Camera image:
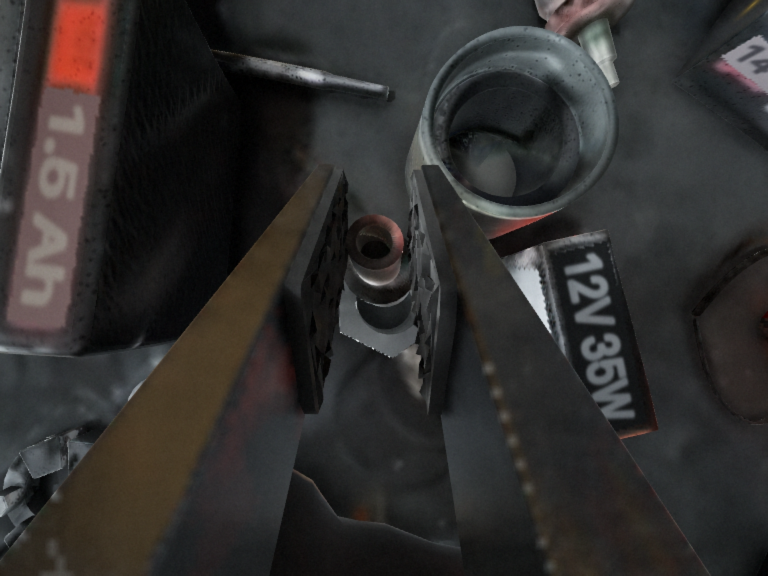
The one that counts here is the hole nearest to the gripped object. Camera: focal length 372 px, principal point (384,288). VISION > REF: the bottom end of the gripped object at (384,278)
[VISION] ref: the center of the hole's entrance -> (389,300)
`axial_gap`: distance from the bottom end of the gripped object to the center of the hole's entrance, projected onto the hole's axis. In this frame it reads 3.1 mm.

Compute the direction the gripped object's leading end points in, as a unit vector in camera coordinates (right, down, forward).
[0.05, 0.14, 0.99]
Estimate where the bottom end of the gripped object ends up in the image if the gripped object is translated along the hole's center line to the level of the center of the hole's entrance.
(383,279)
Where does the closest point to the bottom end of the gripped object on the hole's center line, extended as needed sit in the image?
(389,299)
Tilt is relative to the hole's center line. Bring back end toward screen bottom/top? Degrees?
Toward screen bottom, 5°
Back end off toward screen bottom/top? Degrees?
Toward screen top, 5°
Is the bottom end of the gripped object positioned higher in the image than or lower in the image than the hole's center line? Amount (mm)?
higher, 7 mm
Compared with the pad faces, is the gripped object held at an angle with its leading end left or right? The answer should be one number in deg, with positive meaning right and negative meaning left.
3
